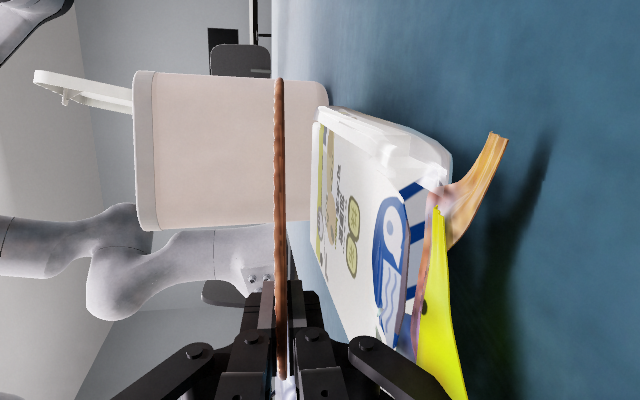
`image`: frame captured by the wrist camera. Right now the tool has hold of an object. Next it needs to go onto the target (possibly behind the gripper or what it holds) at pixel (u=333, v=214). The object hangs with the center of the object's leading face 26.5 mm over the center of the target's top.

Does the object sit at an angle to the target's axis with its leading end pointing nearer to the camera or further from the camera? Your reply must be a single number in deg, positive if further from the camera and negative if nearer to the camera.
-5
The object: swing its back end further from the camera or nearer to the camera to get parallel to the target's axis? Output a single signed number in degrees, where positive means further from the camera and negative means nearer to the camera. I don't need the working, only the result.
-5
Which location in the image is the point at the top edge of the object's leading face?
(284,85)
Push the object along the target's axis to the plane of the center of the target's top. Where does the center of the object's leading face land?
(331,224)
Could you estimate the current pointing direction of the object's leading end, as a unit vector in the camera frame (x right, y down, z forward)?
[1.00, -0.01, 0.09]
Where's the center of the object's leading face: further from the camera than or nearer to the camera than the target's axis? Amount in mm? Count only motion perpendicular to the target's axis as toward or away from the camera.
Hard to tell from this view: probably between 3.0 mm further and 14.0 mm further. I'd look again from closer, or from another side.
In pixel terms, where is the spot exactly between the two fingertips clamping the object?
(283,306)
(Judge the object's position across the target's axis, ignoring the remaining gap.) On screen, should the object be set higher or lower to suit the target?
higher
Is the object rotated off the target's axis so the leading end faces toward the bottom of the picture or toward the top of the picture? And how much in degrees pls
1° down
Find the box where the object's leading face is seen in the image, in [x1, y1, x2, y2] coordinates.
[283, 78, 287, 378]
